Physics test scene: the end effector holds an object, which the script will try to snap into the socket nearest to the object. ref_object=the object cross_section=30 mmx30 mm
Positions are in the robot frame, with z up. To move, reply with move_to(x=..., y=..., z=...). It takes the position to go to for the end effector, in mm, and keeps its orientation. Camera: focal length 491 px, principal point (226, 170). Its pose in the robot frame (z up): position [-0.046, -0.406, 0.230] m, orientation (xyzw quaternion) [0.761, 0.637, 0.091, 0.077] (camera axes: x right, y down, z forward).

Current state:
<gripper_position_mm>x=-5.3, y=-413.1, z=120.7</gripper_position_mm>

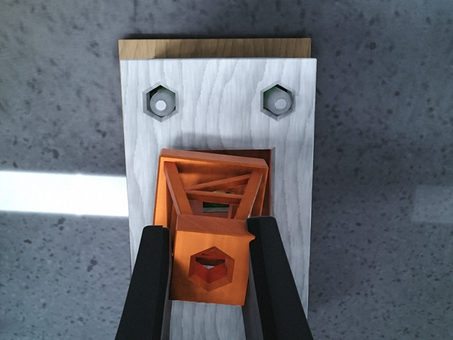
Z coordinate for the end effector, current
120.7
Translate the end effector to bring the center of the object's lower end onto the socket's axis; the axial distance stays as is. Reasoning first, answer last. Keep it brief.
Now at x=-5.3, y=-413.1, z=120.7
Move by x=1.7, y=3.7, z=0.0
x: -5.3 + 1.7 = -3.6
y: -413.1 + 3.7 = -409.4
z: 120.7 + 0.0 = 120.7
Answer: move_to(x=-3.6, y=-409.4, z=120.7)
